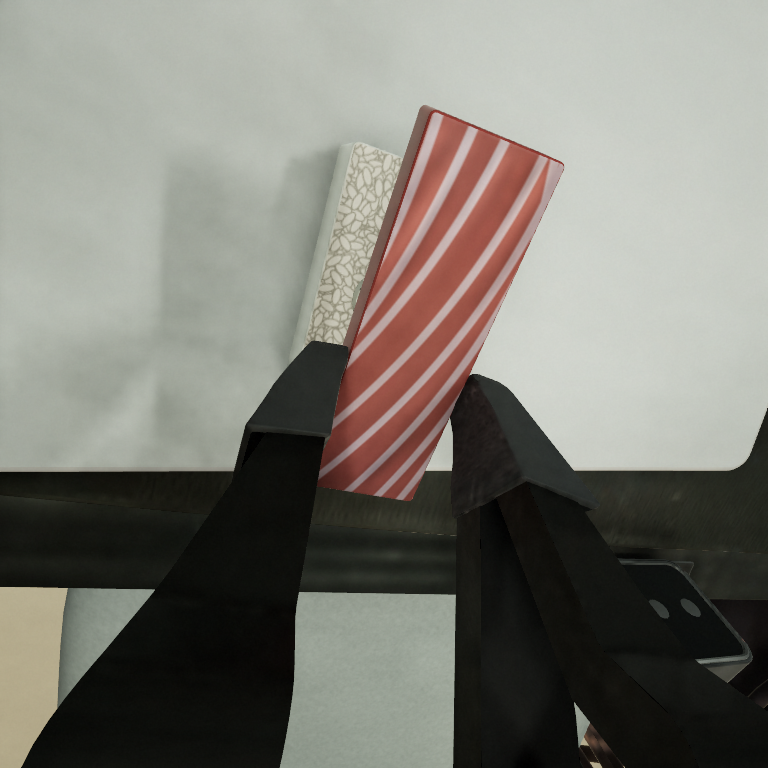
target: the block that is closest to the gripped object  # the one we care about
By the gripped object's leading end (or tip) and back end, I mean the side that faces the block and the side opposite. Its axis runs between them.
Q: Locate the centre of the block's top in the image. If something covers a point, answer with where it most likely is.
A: (382, 302)
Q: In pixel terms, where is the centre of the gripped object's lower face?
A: (411, 322)
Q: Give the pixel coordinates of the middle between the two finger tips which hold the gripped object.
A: (400, 363)
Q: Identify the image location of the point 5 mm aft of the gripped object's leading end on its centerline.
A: (416, 333)
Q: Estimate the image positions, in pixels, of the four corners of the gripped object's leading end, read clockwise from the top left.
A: (420, 102), (548, 150), (405, 475), (305, 457)
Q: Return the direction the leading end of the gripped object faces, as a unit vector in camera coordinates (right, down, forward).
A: [-0.13, -0.51, 0.85]
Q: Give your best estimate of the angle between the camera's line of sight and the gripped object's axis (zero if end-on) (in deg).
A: 26
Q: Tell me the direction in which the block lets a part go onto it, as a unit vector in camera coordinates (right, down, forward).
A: [-0.22, -0.35, 0.91]
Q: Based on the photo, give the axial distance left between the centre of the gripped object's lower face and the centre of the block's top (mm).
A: 35
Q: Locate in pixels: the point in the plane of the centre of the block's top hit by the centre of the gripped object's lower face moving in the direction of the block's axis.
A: (375, 289)
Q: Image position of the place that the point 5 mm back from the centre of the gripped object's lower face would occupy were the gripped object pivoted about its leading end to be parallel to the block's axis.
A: (418, 328)
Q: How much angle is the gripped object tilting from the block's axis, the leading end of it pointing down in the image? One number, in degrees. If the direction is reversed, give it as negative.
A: -10
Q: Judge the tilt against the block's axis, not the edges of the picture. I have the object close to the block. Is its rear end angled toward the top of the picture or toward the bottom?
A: Bottom
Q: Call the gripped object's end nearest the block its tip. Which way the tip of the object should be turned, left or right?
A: It should be turned to the left.
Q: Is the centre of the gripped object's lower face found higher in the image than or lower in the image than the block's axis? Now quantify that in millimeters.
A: 4 mm higher
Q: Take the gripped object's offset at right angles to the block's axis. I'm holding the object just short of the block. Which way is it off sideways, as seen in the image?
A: Left.
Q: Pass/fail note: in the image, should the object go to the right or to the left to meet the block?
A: To the right
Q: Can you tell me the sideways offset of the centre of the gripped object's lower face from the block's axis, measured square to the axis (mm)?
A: 4
